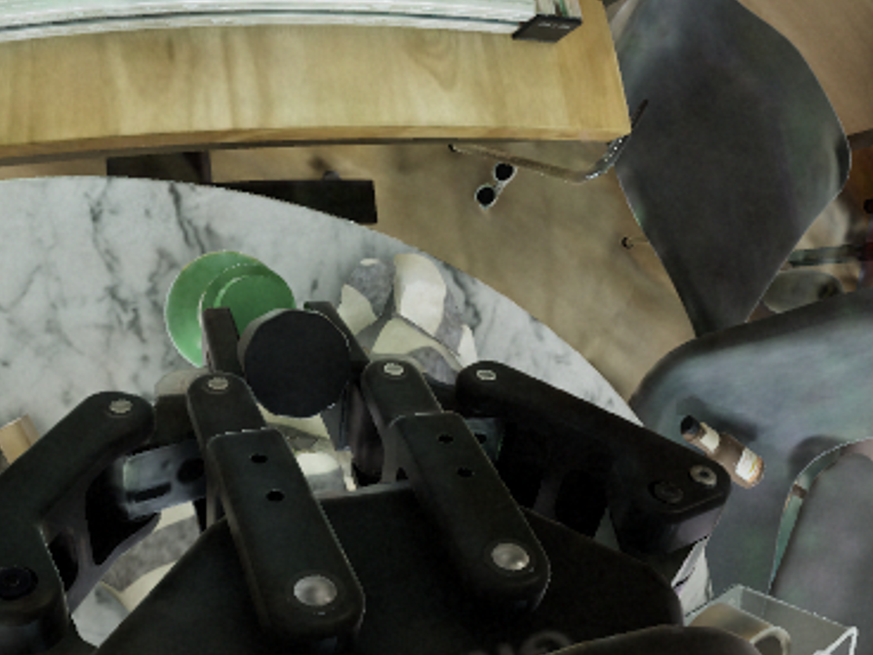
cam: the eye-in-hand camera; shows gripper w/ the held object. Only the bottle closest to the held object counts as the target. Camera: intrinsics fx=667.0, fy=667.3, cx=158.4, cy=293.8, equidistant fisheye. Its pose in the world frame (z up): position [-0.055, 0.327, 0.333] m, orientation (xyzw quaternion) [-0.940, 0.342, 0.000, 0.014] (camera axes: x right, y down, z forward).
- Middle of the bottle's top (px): [256, 312]
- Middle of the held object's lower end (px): [284, 359]
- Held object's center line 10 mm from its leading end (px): [293, 363]
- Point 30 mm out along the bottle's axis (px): [274, 313]
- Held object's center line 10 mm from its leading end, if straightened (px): [293, 363]
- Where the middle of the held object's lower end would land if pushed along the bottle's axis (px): [265, 352]
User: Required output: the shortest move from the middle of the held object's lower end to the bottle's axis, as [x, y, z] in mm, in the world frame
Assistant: [4.9, 9.5, 0.0]
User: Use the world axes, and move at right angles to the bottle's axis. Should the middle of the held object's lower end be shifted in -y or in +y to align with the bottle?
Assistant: +y
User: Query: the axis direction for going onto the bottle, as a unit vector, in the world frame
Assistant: [0.00, 0.00, -1.00]
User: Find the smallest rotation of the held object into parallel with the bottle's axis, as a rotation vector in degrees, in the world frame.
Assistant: [-1, 0, 0]
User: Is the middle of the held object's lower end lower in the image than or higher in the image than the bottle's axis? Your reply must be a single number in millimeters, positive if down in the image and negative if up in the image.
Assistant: +10.4
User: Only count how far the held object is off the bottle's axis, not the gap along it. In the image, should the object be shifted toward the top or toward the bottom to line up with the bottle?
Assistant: Toward the top
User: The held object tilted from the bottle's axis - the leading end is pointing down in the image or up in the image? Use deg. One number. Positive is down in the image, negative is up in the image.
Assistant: -1
